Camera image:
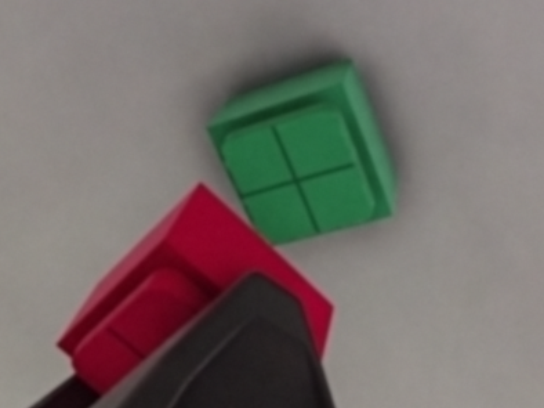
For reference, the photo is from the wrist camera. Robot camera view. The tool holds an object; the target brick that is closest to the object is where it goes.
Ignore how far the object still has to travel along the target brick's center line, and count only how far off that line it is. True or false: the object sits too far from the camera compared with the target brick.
True
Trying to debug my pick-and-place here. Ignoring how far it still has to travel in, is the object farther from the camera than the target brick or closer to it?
Farther
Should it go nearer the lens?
Yes
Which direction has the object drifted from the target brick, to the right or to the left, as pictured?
It has drifted to the left.
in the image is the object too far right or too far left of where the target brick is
too far left
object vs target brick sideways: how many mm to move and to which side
6 mm, right
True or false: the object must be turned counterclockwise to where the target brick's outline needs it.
False
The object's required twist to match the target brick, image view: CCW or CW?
CW
